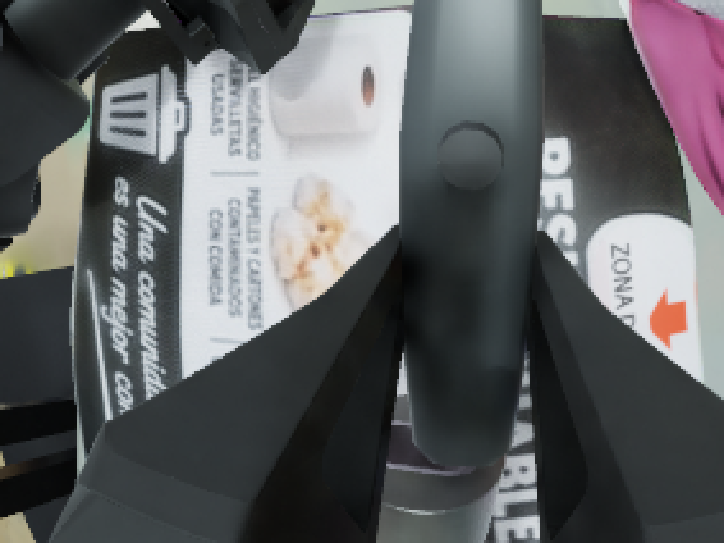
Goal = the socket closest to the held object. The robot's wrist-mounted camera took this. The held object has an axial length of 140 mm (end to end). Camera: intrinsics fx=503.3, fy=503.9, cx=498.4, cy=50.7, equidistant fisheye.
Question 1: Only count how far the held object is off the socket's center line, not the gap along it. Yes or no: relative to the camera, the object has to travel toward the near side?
No
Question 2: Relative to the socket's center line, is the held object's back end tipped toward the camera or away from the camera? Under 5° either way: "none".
none
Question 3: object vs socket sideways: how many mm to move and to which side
10.8 mm, left
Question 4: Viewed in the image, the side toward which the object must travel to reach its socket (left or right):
Left
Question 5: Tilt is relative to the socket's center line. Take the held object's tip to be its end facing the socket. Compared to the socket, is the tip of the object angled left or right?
Right.
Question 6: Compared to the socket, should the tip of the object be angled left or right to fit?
Left.
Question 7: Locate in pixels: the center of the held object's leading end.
(462, 453)
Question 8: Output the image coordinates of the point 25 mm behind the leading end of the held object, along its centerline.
(464, 391)
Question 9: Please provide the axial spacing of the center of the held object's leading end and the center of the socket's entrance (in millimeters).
7.0
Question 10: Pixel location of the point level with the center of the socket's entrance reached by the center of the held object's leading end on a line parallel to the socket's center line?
(460, 467)
